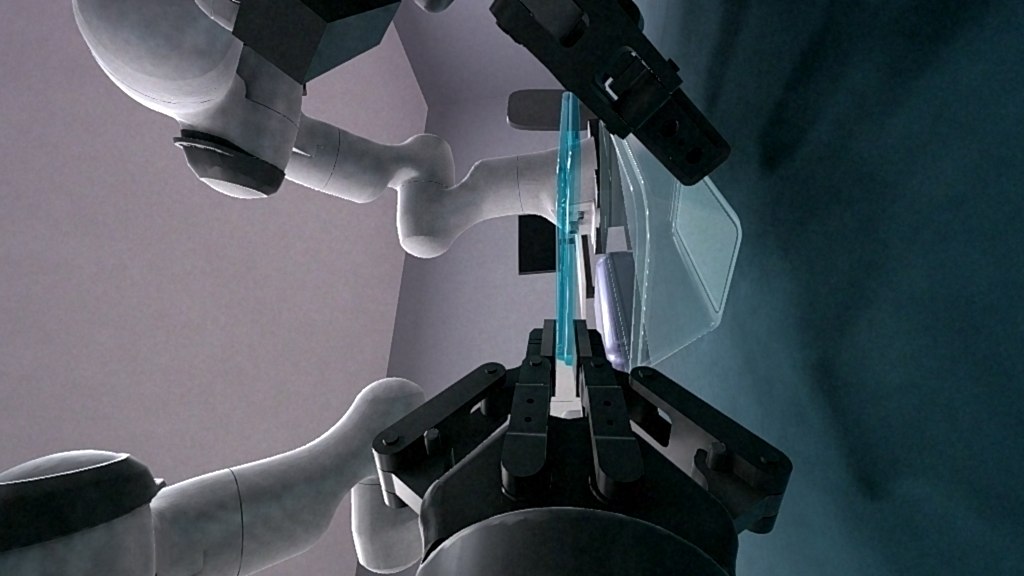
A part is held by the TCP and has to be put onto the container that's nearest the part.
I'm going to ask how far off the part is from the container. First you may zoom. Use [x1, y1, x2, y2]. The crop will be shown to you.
[310, 10, 780, 480]
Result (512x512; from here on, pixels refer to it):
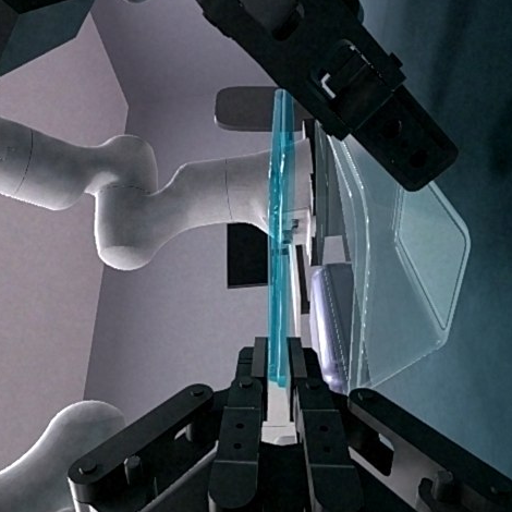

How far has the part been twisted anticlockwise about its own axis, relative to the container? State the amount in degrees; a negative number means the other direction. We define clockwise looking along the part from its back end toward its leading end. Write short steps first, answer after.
Across its leading end, its midline runs from [286, 316] to [293, 111]
Matched to the container, that would run from [286, 315] to [293, 112]
So it's rolled about 1° anticlockwise
=> 1

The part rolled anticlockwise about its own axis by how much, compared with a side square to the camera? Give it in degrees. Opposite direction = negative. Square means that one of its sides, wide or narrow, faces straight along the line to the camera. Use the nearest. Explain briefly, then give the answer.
Across its leading end, its midline runs from [286, 316] to [293, 111]
Square to the camera, that would run from [286, 340] to [292, 111]
So it's rolled about 29° clockwise
=> -29

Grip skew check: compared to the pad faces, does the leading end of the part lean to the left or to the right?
right

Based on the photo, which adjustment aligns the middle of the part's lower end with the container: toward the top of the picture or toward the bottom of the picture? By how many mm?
down, 9.3 mm

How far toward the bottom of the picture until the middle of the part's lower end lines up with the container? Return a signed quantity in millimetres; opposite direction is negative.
9.3

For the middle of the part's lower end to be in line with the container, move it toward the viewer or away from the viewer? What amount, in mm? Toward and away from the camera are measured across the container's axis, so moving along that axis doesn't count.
Hard to tell from this view: probably between 8.0 mm toward and 13.0 mm away. A closer look or another angle would help.

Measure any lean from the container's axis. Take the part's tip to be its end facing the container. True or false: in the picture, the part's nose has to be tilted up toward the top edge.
True
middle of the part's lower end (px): [289, 230]
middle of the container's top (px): [330, 244]
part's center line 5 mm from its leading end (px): [279, 230]
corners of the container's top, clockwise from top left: [315, 98], [359, 215], [348, 415], [317, 257]
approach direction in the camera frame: [0.99, -0.08, -0.15]
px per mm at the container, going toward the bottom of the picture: 1.9
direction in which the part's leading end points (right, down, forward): [0.99, 0.02, -0.14]
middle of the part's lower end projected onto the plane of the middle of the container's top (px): [330, 226]
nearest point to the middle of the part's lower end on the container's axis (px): [290, 248]
